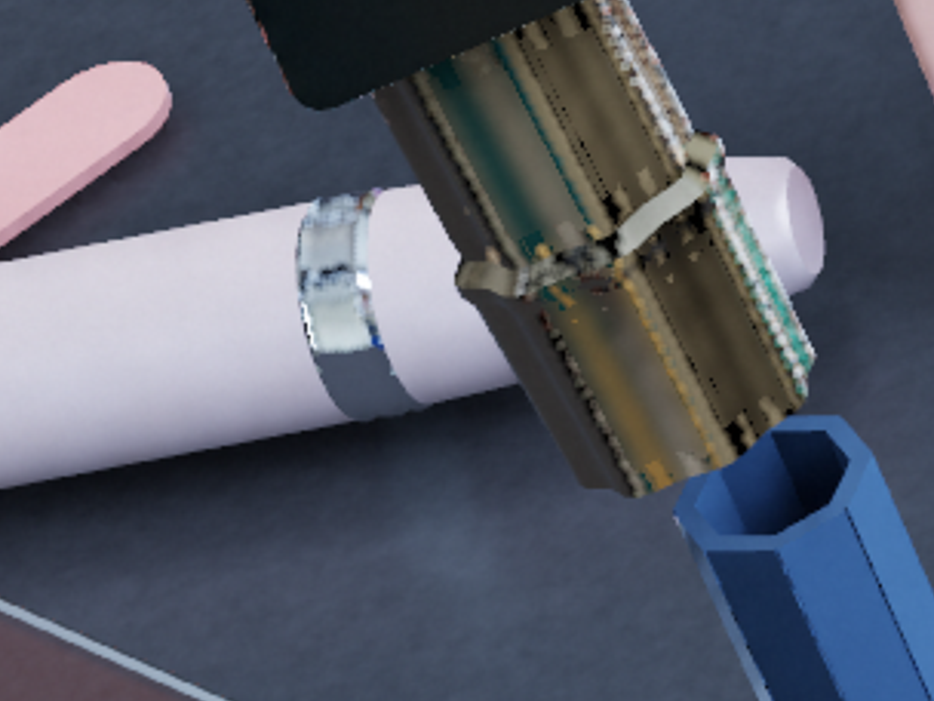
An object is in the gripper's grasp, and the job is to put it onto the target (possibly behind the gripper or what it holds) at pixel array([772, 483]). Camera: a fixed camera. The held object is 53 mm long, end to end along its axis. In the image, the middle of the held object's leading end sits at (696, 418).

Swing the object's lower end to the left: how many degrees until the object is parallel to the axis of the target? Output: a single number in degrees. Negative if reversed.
3.4
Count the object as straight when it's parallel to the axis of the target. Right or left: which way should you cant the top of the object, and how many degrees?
Right, 3.4 degrees
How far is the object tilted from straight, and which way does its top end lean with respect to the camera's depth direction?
12.4 degrees, top end away from the camera
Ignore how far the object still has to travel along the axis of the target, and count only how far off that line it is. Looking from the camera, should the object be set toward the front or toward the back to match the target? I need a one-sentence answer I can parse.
It should be set toward the back.
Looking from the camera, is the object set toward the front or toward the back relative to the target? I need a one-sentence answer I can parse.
It is set toward the front.
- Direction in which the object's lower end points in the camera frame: [0.41, 0.80, 0.43]
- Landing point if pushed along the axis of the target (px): (747, 530)
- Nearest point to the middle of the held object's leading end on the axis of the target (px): (721, 371)
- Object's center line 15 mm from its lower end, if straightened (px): (616, 240)
